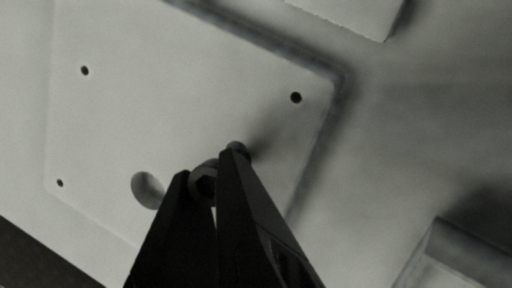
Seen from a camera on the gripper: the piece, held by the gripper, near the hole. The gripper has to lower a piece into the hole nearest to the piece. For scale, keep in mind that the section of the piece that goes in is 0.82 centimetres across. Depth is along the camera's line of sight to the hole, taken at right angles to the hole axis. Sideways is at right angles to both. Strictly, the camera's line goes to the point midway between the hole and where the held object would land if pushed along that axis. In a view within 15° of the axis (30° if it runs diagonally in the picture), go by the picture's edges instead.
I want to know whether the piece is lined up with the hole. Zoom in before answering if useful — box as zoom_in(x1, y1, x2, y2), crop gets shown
zoom_in(160, 120, 260, 220)
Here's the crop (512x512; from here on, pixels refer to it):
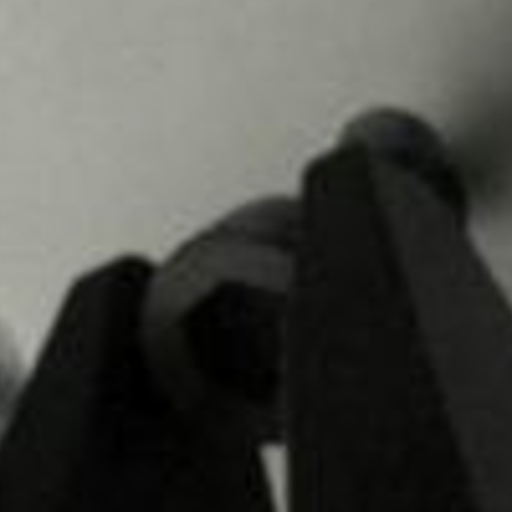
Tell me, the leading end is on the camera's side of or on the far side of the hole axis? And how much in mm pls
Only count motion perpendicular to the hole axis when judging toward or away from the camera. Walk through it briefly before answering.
Leading end at [410, 207], hole at [395, 169]
Gap along the axis ≈ 3.3 mm
Pushed straight in, it lands at [434, 187]
Its miss has a component of 18.1 px towards the camera
Scale that way ≈ 11.63 px/mm
Offset = 18.1 / 11.63 = 1.6 mm
Answer: 1.6 mm to the camera's side
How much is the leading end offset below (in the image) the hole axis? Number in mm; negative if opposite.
2.6
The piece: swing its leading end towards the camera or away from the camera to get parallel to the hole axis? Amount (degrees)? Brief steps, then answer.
Leading end at [410, 207]
20 mm back along its center line: [296, 298]
If it were straight, that would be at [252, 342]
The difference has a component of 55.5 px towards the camera
At about 12.42 px/mm, that's 55.5 / 12.42 = 4.5 mm
Its rear end leans asin(4.5 / 20) = 13° that way, so its leading end points away from the camera
Answer: 13 degrees towards
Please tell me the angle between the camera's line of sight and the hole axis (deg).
38
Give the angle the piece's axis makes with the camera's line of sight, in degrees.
26
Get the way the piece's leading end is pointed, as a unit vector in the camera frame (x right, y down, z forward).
[0.31, -0.24, 0.92]
